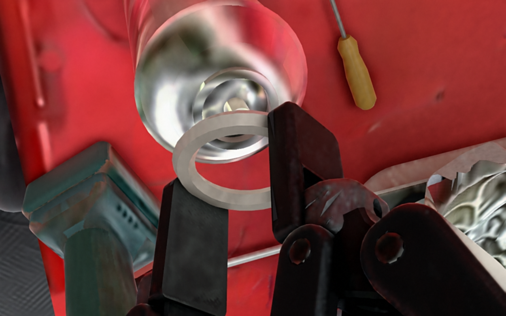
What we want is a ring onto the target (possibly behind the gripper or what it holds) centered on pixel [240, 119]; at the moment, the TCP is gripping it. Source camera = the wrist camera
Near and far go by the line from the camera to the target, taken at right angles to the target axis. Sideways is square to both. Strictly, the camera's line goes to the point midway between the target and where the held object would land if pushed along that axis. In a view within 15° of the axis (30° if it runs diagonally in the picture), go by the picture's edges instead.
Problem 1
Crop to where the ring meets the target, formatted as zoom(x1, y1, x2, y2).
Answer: zoom(120, 50, 350, 280)
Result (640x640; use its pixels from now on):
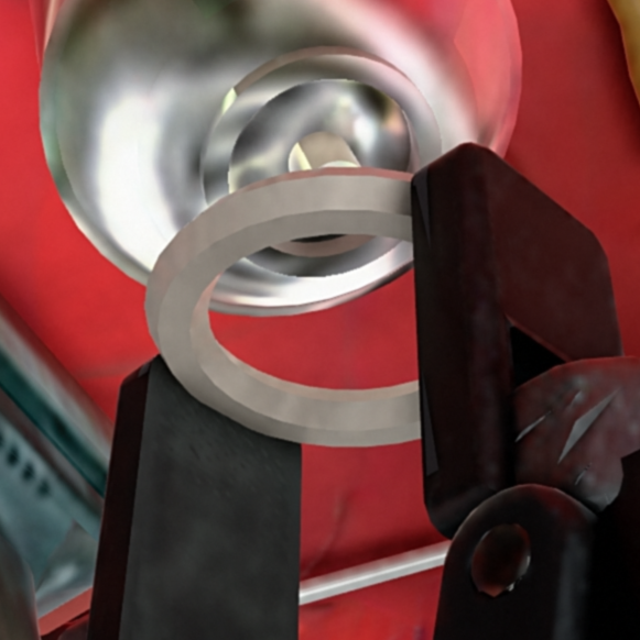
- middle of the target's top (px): [336, 191]
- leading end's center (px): [349, 299]
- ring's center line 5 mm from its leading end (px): [348, 337]
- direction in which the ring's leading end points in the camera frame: [0.00, -0.76, 0.64]
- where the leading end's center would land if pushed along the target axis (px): [299, 197]
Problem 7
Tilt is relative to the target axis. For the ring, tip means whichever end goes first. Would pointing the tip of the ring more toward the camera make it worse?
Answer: Yes
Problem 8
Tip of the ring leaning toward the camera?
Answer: Yes
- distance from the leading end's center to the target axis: 4 mm
